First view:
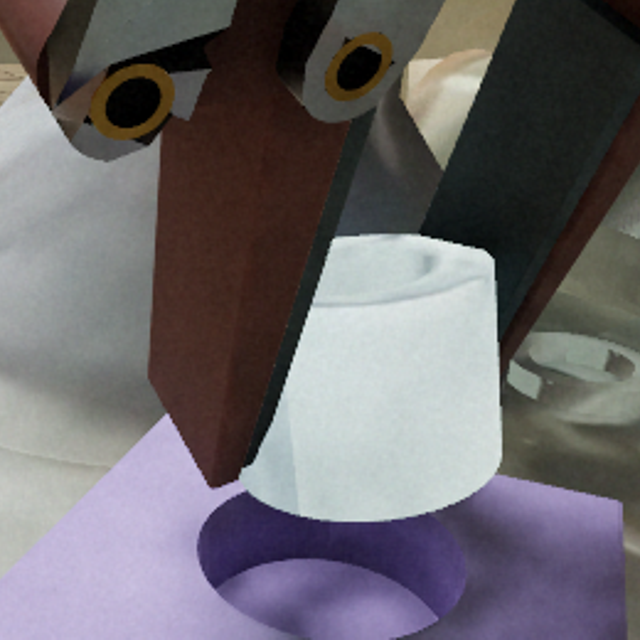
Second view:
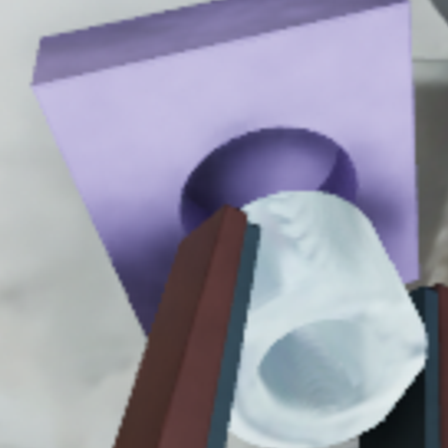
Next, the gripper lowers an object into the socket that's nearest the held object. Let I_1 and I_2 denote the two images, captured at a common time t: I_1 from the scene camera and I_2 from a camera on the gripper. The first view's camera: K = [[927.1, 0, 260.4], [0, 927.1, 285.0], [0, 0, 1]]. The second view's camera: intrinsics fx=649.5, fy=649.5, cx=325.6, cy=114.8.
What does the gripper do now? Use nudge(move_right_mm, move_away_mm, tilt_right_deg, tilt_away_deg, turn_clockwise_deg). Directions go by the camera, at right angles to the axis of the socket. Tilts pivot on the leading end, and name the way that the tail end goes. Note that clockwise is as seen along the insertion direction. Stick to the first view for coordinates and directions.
nudge(-3.7, 0.5, 10, -1, 0)

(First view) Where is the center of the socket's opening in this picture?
(330, 549)

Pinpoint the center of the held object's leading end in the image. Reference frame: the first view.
(366, 451)

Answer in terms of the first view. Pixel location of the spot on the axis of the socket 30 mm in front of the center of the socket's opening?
(348, 369)

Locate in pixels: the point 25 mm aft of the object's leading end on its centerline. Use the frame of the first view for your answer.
(352, 286)

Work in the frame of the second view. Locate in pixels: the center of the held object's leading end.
(291, 270)

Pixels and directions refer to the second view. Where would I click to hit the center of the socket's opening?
(271, 200)

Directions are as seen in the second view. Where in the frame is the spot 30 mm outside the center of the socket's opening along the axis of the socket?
(301, 306)

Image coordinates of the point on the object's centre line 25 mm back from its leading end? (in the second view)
(317, 360)

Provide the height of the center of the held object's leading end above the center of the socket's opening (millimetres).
17.7 mm

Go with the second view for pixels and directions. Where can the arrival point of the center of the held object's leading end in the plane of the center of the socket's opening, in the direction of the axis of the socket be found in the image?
(275, 212)

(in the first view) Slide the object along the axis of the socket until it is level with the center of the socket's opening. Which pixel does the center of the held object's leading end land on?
(355, 554)
